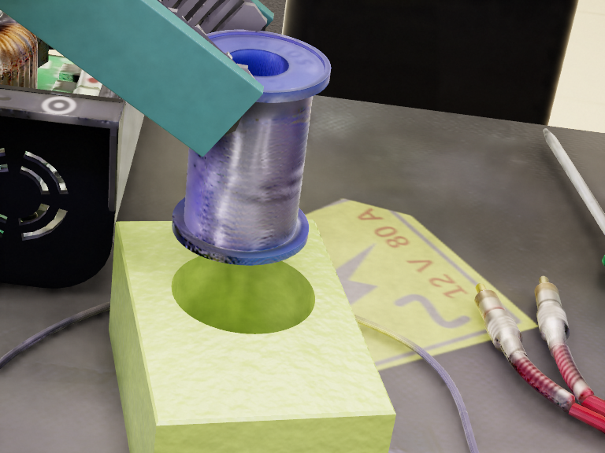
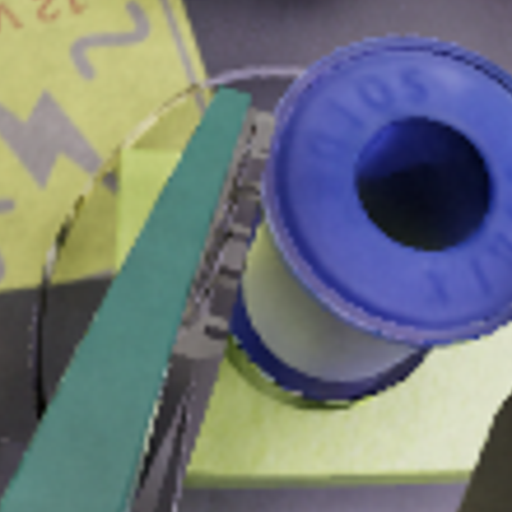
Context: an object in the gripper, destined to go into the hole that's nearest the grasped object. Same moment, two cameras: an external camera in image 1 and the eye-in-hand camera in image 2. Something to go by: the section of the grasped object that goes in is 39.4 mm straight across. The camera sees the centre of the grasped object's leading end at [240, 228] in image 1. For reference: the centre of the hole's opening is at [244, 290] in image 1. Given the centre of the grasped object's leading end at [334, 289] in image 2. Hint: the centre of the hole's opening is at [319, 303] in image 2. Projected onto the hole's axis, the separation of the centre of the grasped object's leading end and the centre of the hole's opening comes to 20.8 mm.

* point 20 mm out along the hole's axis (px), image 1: [251, 233]
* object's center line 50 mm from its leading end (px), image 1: [254, 69]
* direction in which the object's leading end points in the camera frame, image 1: [-0.10, 0.85, 0.51]
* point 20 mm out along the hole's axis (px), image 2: [343, 275]
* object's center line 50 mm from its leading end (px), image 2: [419, 192]
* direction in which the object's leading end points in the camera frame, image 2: [-0.18, 0.33, 0.93]
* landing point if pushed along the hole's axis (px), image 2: [310, 317]
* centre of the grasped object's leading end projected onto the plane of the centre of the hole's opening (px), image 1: [233, 287]
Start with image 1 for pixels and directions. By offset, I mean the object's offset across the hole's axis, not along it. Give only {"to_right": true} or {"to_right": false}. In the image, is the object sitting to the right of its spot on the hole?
{"to_right": false}
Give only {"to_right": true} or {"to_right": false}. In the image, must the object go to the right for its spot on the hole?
{"to_right": true}
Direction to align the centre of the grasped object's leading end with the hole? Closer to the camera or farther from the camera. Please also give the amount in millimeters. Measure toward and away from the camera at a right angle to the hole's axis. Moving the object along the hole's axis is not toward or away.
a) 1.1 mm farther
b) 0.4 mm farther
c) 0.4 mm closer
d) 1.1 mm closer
d
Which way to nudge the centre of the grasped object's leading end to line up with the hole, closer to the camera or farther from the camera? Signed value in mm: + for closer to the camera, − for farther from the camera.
+1.1
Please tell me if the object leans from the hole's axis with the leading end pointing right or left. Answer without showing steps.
right
